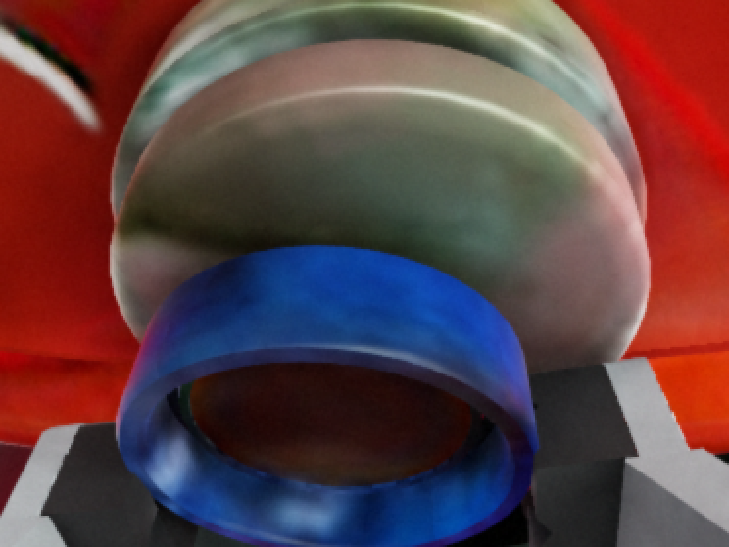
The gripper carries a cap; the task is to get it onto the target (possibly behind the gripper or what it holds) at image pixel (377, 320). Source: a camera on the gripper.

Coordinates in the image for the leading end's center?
(333, 375)

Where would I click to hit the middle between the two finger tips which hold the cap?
(344, 433)

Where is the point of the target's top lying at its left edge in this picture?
(112, 304)

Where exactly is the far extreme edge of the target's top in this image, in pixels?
(362, 456)

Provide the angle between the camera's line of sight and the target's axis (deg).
50.3 degrees

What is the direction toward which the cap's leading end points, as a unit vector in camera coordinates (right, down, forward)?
[0.10, -0.81, 0.57]

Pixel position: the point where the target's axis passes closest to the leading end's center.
(376, 333)

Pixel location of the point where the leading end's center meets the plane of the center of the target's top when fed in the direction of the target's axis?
(334, 363)

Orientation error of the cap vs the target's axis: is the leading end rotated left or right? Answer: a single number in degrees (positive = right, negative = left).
-0.1

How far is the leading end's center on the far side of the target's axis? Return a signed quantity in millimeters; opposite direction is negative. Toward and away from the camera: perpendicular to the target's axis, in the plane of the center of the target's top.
7.6

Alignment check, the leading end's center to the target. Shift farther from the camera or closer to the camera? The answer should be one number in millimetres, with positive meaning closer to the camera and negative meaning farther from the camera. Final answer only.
7.6

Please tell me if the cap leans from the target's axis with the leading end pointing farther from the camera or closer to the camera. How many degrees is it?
farther, 0.4 degrees
